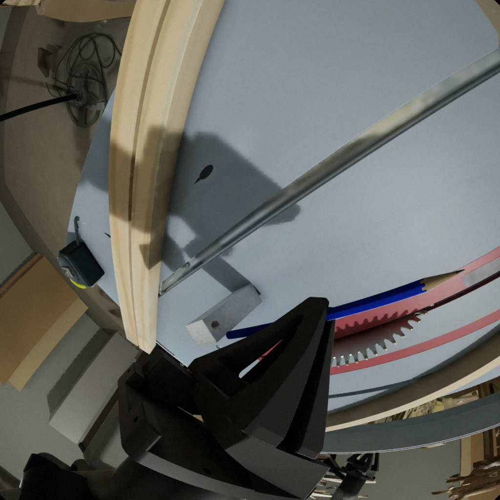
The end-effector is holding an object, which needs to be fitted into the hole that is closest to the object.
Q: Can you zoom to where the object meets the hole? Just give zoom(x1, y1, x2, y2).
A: zoom(170, 280, 270, 380)
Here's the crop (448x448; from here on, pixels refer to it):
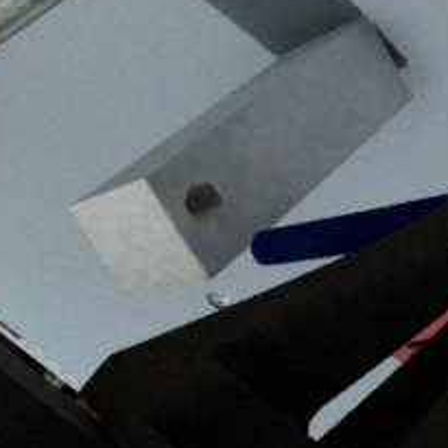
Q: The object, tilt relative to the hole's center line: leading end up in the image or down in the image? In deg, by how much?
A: Up, 4°
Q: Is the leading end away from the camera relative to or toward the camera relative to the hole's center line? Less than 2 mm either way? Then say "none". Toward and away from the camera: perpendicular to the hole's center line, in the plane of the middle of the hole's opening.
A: Away
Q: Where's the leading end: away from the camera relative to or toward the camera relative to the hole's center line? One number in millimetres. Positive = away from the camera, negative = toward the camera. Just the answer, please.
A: 3
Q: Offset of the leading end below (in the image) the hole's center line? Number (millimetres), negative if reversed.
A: 10
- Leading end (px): (260, 249)
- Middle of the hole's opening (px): (204, 203)
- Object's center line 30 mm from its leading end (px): (387, 227)
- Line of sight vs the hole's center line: 38°
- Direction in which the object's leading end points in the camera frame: [-0.68, 0.36, 0.64]
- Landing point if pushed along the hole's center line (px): (233, 256)
